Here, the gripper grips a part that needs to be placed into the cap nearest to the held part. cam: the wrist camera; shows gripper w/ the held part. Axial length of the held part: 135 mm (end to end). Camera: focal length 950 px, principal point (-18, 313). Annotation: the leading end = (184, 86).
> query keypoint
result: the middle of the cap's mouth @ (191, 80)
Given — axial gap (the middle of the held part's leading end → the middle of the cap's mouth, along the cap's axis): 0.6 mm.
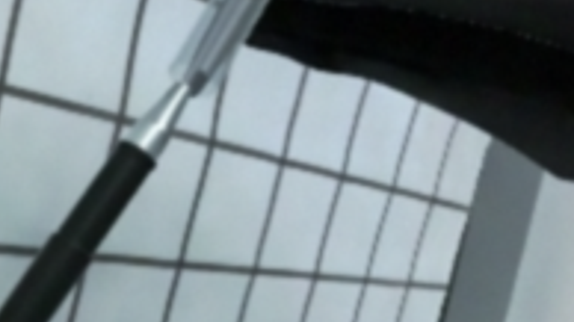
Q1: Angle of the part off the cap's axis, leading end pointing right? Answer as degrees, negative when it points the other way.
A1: 5
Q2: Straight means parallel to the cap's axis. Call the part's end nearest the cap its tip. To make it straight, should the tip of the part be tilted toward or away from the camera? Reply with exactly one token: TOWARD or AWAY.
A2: AWAY
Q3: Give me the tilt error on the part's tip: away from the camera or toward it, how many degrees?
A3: Toward the camera, 11°
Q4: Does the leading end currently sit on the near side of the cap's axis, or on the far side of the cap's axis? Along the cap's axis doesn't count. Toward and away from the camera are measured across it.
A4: Far side
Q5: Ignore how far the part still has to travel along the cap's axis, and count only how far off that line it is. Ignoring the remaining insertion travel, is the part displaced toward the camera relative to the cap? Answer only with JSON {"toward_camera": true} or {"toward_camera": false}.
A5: {"toward_camera": false}
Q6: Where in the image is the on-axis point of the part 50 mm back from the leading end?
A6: (32, 303)
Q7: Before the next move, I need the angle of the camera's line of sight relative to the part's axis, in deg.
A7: 72 degrees
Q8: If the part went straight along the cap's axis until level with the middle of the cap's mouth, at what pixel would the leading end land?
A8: (186, 83)
